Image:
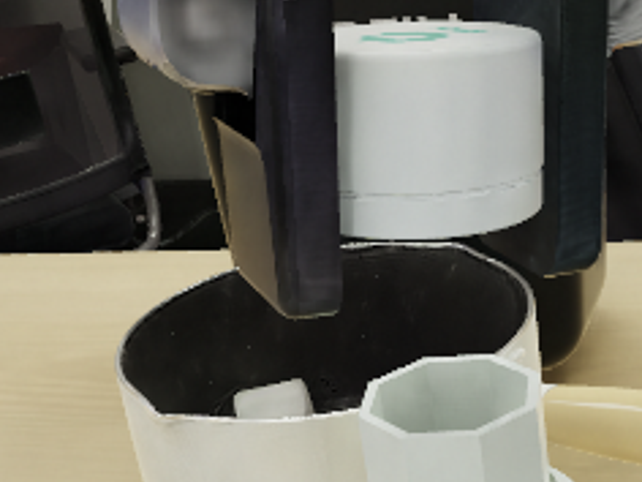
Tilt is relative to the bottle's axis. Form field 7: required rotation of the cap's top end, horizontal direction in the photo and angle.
Left, 5°
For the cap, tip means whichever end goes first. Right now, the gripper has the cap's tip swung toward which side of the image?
Left
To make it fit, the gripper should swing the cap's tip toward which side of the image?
Right
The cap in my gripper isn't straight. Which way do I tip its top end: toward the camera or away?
Toward the camera.
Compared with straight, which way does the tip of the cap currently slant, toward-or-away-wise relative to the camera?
Toward the camera
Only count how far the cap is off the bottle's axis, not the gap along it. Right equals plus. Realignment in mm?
0.9 mm
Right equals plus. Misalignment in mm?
-0.9 mm
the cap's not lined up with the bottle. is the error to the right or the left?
to the left
